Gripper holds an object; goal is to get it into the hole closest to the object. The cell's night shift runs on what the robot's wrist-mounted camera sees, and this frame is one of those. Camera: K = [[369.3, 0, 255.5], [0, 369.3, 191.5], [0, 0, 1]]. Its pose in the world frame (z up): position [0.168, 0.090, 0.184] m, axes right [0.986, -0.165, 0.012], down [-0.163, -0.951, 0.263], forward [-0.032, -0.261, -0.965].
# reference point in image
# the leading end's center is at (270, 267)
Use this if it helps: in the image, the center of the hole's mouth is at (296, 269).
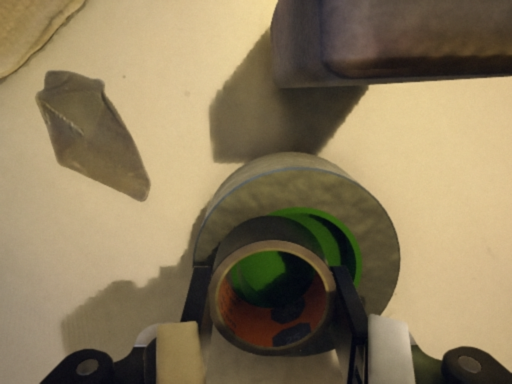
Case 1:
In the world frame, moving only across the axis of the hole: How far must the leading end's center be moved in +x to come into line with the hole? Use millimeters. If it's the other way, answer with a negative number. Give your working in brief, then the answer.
Move right ≈ 10.9 mm, along [1.00, 0.02, 0.00]
Move away from the camera ≈ 4.7 mm, along [0.02, -1.00, 0.00]
x: 10.9 × 1.0 + 4.7 × 0.02 = 11.0 mm
Answer: 11.0

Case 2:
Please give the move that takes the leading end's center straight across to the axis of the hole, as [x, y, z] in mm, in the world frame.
[11.0, -4.5, 0.0]

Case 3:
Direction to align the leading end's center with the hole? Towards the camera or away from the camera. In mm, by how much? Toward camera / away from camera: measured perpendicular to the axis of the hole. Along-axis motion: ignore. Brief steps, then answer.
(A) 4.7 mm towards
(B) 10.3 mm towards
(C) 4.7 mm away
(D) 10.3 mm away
Leading end at (270, 267), hole at (296, 269)
Gap along the axis ≈ 3.1 mm
Pushed straight in, it lands at (269, 264)
Its miss has a component of 10.0 px towards the camera
Scale that way ≈ 2.14 px/mm
Offset = 10.0 / 2.14 = 4.7 mm
Answer: C

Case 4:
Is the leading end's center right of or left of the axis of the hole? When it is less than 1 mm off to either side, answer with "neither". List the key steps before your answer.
Leading end at (270, 267), hole at (296, 269)
Gap along the axis ≈ 3.1 mm
Pushed straight in, it lands at (269, 264)
Its miss has a component of 25.6 px left
Scale that way ≈ 2.35 px/mm
Offset = 25.6 / 2.35 = 10.9 mm
Answer: Left

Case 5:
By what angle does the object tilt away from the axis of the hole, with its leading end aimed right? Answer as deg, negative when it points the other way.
1
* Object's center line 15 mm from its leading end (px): (271, 285)
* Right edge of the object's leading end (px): (325, 258)
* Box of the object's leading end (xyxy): [215, 215, 324, 315]
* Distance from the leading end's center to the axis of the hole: 11.8 mm
